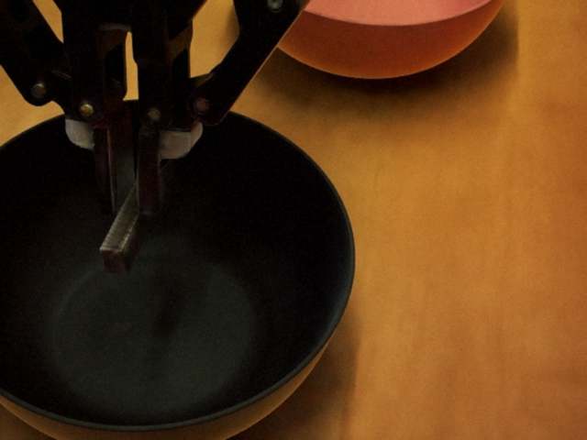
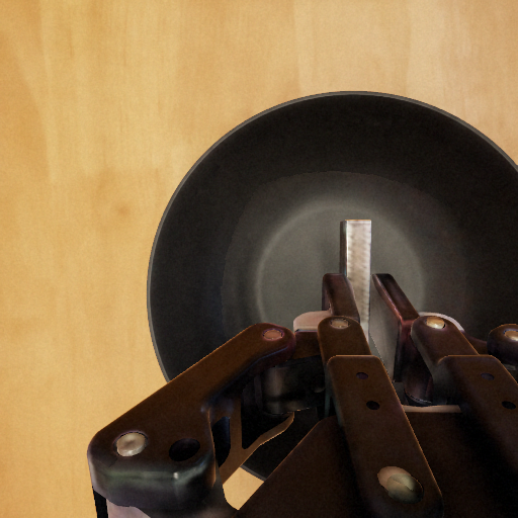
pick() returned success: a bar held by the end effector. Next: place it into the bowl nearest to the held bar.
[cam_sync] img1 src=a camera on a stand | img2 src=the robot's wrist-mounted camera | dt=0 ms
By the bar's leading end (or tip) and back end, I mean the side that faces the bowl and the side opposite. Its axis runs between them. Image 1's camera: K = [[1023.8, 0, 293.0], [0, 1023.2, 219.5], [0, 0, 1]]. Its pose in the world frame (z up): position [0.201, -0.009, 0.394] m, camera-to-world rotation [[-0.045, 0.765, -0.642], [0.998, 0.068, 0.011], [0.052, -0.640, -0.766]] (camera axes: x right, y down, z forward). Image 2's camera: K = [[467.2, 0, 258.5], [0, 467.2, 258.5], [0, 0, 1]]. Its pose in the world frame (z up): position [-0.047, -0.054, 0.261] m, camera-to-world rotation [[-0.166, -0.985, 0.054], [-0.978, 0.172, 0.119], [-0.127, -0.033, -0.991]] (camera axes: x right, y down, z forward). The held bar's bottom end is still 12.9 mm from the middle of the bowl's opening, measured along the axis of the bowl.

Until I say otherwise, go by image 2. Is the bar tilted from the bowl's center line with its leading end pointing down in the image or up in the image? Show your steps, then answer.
Leading end at (350, 295)
10 mm back along its center line: (356, 299)
If it were straight, that would be at (352, 296)
The difference has a component of 2.4 px down in the image
At about 2.76 px/mm, that's 2.4 / 2.76 = 0.9 mm
Its back end leans asin(0.9 / 10) = 5° that way, so its leading end points up in the image
=> Up

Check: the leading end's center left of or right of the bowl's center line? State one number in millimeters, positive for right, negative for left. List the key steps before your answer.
Leading end at (350, 295), bowl at (345, 293)
Gap along the axis ≈ 12.9 mm
Pushed straight in, it lands at (348, 294)
Its miss has a component of 3.2 px right
Scale that way ≈ 2.47 px/mm
Offset = 3.2 / 2.47 = 1.3 mm
=> +1.3
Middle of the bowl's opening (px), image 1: (146, 243)
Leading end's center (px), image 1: (141, 222)
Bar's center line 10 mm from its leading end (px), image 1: (137, 203)
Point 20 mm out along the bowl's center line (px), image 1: (143, 211)
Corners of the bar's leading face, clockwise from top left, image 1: (152, 174), (173, 176), (128, 275), (105, 272)
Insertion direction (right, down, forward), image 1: [-0.05, 0.64, 0.77]
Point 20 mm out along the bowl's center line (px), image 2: (348, 296)
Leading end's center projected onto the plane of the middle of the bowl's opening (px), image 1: (143, 242)

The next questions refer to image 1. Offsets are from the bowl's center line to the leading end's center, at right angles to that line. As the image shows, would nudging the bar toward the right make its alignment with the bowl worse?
No
